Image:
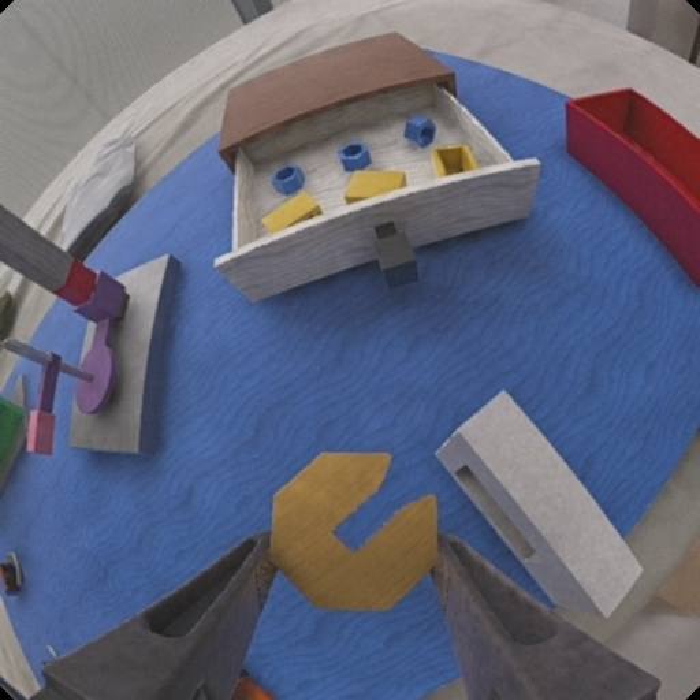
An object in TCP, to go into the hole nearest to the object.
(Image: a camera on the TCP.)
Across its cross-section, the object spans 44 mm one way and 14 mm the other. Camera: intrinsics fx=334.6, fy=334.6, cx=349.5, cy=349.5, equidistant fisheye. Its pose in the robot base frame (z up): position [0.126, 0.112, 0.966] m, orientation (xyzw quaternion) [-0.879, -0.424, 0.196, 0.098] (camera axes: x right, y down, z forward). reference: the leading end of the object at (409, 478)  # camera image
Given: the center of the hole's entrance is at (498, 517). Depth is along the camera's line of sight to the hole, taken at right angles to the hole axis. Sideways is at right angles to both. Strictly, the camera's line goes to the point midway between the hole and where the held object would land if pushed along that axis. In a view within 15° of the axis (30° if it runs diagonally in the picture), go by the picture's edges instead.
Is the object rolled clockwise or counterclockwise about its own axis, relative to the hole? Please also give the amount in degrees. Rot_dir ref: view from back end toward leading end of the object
0°

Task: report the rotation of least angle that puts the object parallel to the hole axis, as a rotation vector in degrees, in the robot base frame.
[-1, -3, -9]

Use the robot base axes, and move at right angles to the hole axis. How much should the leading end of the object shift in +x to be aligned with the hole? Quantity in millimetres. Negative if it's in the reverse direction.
+30

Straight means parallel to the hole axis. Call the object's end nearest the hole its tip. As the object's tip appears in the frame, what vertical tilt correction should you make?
Tip tilted down

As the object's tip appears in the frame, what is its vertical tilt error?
Tip tilted up

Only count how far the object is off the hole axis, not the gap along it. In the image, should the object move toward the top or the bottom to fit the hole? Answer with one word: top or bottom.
bottom

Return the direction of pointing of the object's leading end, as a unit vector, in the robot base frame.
[-0.17, 0.95, -0.27]

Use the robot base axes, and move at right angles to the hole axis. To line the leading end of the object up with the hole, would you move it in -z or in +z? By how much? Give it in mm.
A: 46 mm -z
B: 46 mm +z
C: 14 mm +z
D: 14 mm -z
D

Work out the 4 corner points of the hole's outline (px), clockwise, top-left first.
(453, 472), (466, 464), (545, 563), (525, 561)

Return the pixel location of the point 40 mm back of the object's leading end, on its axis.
(308, 572)

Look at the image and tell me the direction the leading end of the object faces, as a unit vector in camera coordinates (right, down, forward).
[0.72, -0.62, 0.32]

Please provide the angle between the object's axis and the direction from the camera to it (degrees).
79°

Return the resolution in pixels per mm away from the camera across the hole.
1.0

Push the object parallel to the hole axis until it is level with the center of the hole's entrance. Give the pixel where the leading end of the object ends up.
(456, 441)

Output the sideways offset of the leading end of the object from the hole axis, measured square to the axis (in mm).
34 mm
